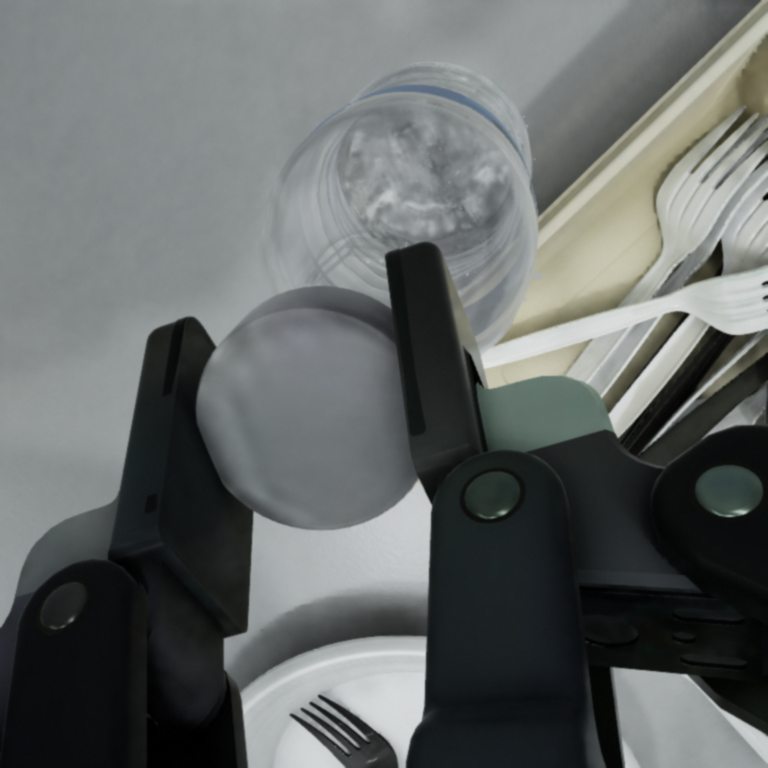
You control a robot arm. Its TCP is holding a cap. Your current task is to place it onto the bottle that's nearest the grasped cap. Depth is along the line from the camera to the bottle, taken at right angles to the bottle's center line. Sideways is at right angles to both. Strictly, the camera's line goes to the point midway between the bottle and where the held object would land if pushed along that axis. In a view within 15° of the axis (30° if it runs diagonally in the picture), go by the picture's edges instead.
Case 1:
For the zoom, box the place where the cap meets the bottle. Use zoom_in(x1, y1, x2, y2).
zoom_in(160, 190, 510, 540)
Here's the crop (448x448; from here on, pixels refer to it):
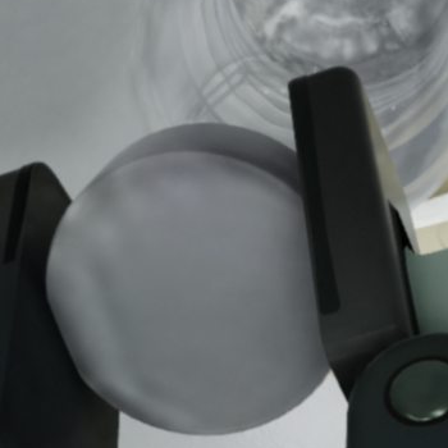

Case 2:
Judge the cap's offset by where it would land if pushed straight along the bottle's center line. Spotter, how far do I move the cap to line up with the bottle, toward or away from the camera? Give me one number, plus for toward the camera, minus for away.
+1 mm
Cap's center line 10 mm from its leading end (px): [198, 293]
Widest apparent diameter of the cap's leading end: 283 px
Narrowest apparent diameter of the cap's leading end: 262 px
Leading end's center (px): [213, 259]
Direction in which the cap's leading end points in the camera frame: [0.08, -0.32, 0.94]
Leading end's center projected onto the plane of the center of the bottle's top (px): [254, 166]

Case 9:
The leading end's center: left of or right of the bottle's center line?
Left
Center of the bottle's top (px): [268, 162]

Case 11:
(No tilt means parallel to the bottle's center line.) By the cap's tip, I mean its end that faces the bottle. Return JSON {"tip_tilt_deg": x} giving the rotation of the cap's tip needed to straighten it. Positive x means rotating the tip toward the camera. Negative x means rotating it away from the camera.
{"tip_tilt_deg": 4}

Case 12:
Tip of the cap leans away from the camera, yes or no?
Yes

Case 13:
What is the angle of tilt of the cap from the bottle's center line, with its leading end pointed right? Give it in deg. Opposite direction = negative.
0
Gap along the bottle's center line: 31 mm
